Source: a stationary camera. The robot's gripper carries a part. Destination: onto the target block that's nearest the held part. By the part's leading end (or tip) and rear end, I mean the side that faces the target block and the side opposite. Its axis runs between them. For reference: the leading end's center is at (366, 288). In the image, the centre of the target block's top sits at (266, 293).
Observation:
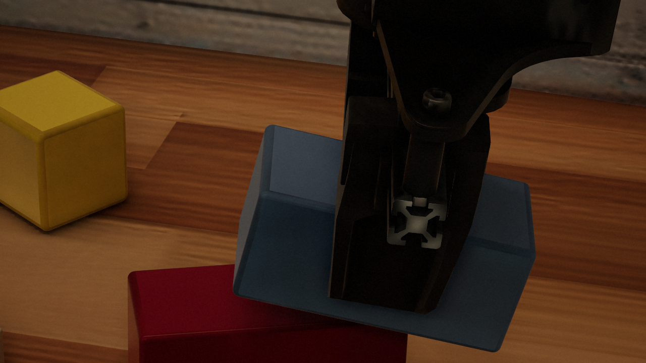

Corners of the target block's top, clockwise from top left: (126, 269), (383, 250), (410, 317), (139, 338)
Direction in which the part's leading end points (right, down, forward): [-0.25, 0.80, 0.55]
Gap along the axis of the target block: 9 mm
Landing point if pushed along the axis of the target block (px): (365, 322)

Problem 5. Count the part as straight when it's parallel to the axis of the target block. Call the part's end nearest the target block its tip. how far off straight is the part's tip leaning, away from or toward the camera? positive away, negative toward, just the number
+6°

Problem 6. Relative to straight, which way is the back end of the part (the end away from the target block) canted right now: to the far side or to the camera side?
Camera side

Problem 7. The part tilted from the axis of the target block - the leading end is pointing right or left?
Left

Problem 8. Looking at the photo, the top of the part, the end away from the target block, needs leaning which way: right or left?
left

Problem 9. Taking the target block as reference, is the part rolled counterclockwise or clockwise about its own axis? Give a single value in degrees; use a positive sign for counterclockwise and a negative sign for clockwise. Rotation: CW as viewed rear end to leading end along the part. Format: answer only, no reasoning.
-11

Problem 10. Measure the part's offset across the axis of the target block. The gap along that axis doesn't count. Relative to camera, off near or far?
Near

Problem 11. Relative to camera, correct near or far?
Far

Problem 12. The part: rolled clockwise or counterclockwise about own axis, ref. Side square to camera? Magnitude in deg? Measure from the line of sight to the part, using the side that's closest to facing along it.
Counterclockwise, 11 deg
